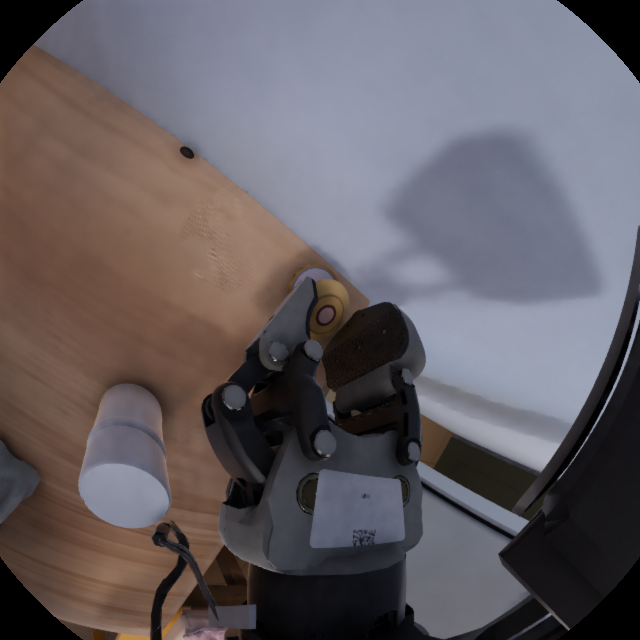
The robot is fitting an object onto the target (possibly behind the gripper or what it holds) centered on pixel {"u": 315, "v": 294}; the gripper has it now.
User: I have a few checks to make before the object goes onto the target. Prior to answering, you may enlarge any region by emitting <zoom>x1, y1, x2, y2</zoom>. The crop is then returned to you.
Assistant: <zoom>230, 200, 380, 350</zoom>
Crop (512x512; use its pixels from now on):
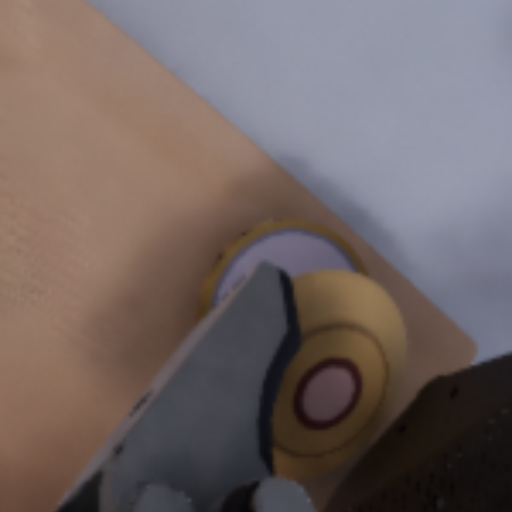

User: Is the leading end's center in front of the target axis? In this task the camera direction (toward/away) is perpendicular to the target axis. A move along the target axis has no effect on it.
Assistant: Yes

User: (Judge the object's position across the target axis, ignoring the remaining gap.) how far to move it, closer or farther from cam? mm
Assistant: farther, 6.8 mm

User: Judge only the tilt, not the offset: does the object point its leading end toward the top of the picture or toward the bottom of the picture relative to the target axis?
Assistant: Up

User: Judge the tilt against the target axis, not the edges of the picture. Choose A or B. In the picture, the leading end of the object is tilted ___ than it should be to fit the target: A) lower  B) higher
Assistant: B
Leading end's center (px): (311, 379)
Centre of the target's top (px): (293, 321)
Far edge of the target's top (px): (374, 339)
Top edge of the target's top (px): (313, 221)
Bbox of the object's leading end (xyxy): [204, 270, 406, 481]
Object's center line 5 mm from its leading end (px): (326, 392)
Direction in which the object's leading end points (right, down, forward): [-0.49, -0.44, 0.75]
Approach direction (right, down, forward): [-0.54, -0.16, 0.83]
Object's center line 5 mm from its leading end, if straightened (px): (328, 384)
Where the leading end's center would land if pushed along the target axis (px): (251, 365)
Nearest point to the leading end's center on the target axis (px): (355, 331)
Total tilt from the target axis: 17 degrees
